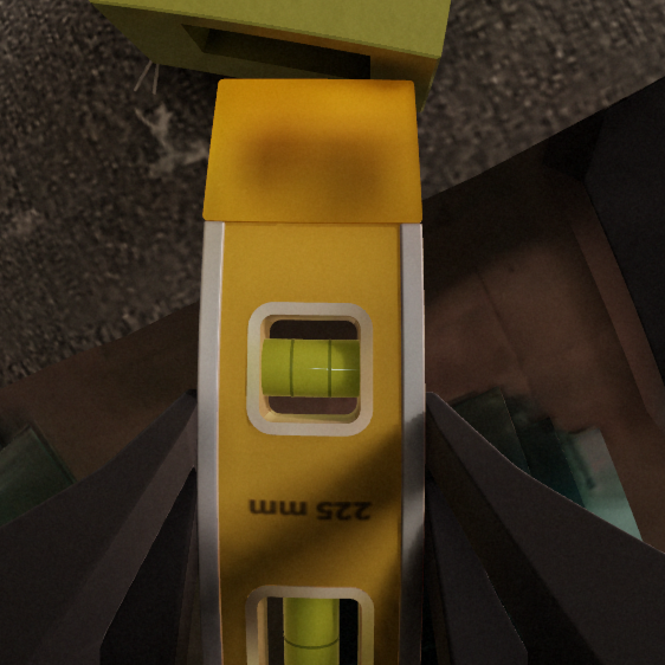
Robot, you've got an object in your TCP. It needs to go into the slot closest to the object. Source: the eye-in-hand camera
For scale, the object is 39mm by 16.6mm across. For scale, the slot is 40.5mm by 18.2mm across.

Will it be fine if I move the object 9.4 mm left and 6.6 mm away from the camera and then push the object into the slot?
No. Swing the object's back end 10° left and 11° away from the camera, pivoting on its leading end. Roll it 3° counterclockwise, as seen from its back end. Then make that move, and slide it straight in.
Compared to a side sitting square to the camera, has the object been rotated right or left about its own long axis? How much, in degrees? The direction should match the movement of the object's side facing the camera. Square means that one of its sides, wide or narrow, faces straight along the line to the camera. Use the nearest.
2° left
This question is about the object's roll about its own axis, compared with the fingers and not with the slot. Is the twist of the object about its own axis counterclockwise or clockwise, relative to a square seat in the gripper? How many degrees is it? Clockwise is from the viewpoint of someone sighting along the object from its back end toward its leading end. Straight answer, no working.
2° counterclockwise
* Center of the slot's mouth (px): [278, 53]
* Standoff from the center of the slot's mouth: 7.2 mm
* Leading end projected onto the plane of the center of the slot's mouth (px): [324, 54]
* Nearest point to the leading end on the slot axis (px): [270, 84]
